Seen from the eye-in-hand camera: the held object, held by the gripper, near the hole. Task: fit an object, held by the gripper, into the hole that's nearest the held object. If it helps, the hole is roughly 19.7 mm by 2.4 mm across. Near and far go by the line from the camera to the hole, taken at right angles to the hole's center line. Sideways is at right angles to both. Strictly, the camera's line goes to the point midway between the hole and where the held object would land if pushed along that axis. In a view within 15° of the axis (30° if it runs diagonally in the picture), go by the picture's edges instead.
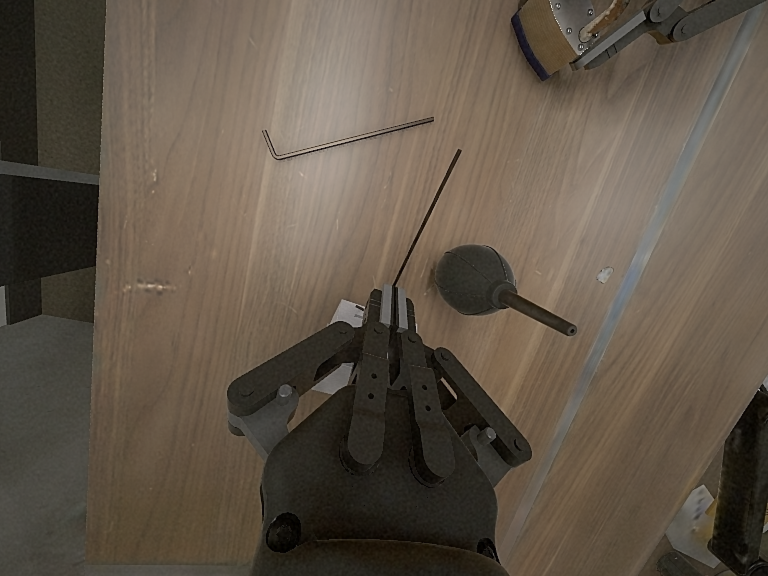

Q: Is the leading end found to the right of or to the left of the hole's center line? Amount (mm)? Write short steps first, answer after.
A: Leading end at (366, 313), hole at (367, 319)
Gap along the axis ≈ 5.9 mm
Pushed straight in, it lands at (364, 317)
Its miss has a component of 3.7 px left
Scale that way ≈ 1.37 px/mm
Offset = 3.7 / 1.37 = 2.7 mm
Final answer: 2.7 mm left
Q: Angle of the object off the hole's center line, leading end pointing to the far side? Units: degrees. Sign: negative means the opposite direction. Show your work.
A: Leading end at (366, 313)
50 mm back along its center line: (390, 258)
If it were straight, that would be at (396, 265)
The difference has a component of 3.6 px to the far side
At about 1.01 px/mm, that's 3.6 / 1.01 = 3.6 mm
Its rear end leans asin(3.6 / 50) = 4° that way, so its leading end points to the near side
Final answer: -4
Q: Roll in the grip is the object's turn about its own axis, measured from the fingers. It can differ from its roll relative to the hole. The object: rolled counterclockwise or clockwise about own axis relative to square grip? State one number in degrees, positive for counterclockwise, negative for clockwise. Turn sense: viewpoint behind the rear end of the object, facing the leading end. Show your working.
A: Across its leading end, its midline runs from (355, 307) to (378, 318)
Square in the fingers, that would run from (354, 309) to (379, 316)
So it's rolled about 15° clockwise
Final answer: -15
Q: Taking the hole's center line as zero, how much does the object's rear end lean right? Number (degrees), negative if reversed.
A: -6
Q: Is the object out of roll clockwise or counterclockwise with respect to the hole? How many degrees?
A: 15 degrees clockwise
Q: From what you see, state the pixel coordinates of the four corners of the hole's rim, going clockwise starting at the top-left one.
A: (354, 313), (379, 321), (379, 324), (354, 316)
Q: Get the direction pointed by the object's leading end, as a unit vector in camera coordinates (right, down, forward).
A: [-0.33, 0.71, 0.62]
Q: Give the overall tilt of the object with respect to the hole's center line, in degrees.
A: 7
